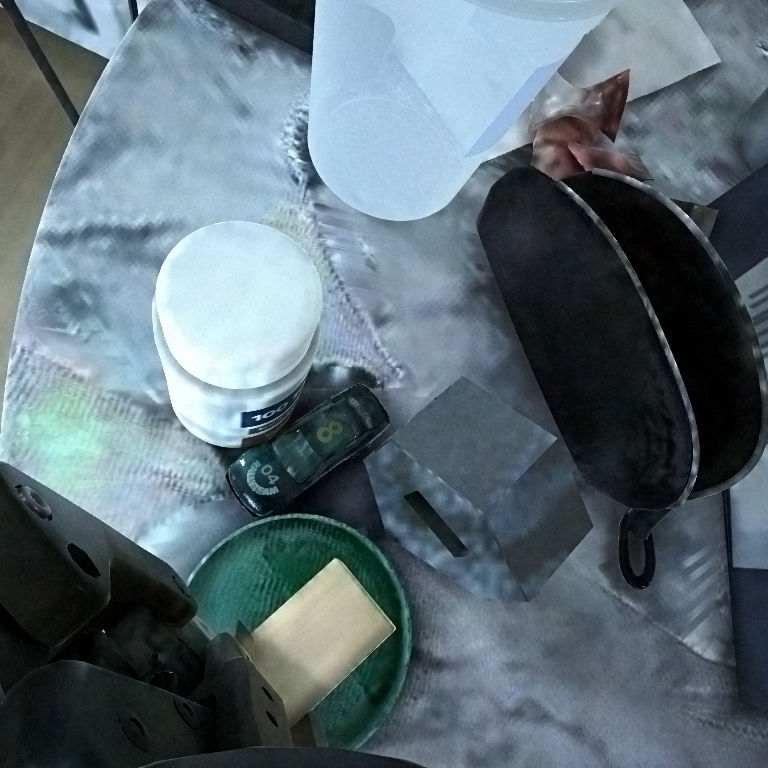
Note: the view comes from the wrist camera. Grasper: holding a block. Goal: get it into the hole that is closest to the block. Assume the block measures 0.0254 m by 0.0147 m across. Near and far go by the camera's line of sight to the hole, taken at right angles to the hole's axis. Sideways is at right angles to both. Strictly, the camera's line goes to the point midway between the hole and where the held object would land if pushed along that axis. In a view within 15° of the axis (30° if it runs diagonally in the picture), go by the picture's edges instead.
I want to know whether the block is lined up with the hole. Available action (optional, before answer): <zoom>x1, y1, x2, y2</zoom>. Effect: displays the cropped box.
<zoom>210, 390, 580, 760</zoom>
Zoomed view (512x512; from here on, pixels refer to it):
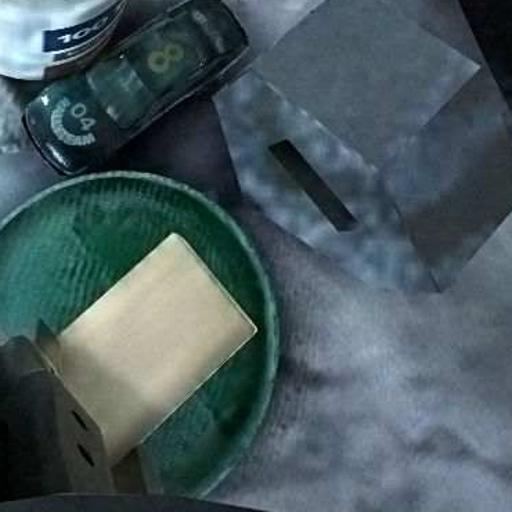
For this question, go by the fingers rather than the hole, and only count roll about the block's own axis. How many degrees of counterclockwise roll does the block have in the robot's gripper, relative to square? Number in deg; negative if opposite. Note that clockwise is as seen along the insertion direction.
+19
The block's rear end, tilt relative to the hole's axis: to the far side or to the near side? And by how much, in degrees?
Far side, 11°
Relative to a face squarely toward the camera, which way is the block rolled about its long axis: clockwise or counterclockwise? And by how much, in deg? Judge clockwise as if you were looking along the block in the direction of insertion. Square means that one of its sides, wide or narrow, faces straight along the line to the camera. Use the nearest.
Counterclockwise, 5°
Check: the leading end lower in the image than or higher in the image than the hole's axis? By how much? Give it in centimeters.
Higher, 0.02 cm
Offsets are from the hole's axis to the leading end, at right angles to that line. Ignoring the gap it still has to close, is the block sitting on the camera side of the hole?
Yes
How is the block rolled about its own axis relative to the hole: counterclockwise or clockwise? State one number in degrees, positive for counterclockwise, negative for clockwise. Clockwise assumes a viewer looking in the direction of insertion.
+15
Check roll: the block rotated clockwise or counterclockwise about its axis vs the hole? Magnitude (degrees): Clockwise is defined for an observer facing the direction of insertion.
Counterclockwise, 15°
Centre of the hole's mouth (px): (313, 186)
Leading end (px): (217, 281)
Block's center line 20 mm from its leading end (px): (143, 349)
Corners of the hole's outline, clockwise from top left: (267, 147), (287, 138), (364, 230), (338, 231)
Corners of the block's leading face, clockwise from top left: (174, 230), (183, 237), (258, 329), (255, 331)
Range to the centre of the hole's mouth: 19.8 cm
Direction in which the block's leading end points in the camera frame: [0.75, -0.63, 0.20]
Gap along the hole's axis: 3.29 cm
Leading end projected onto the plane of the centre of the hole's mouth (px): (323, 176)
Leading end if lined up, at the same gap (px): (212, 286)
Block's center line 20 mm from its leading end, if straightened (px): (144, 352)
